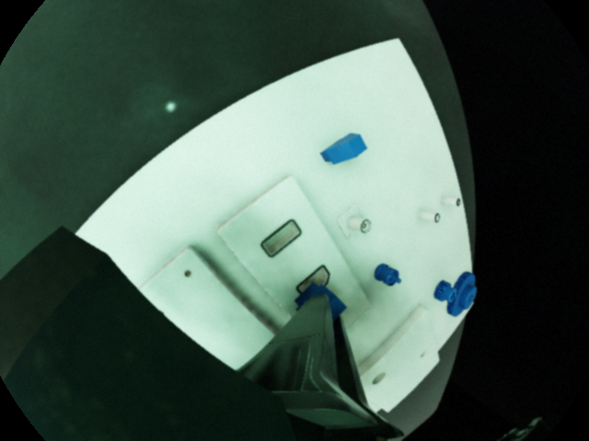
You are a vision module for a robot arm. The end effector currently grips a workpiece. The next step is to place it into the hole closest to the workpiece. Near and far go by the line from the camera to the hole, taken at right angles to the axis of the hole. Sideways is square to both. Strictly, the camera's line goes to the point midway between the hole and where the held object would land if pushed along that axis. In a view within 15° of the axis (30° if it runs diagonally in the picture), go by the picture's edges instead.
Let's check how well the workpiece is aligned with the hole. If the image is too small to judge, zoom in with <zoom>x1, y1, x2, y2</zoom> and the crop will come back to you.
<zoom>260, 250, 360, 350</zoom>
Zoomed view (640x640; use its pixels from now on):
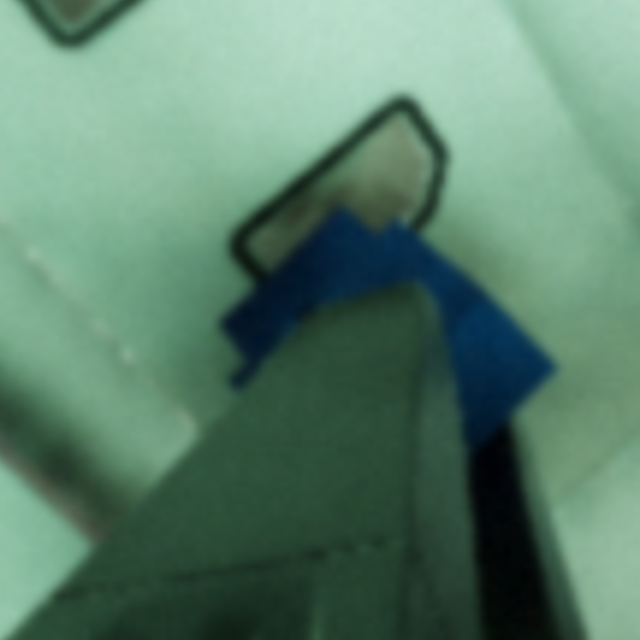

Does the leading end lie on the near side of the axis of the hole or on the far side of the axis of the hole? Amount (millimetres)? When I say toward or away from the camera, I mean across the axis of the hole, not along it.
Far side, 2.0 mm

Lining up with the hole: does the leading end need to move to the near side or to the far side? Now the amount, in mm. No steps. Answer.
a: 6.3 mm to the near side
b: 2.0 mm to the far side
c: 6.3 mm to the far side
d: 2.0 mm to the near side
d

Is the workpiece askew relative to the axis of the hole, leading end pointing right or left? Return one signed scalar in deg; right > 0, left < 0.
0

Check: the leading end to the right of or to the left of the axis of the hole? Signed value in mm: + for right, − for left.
-8.3

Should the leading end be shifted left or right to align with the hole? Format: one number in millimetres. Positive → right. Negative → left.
8.3
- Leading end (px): (303, 286)
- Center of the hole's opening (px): (351, 213)
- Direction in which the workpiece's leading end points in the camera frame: [-0.36, -0.16, 0.92]

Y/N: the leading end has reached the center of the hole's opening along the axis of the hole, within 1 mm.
Yes
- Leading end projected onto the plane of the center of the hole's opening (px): (302, 285)
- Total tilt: 1°
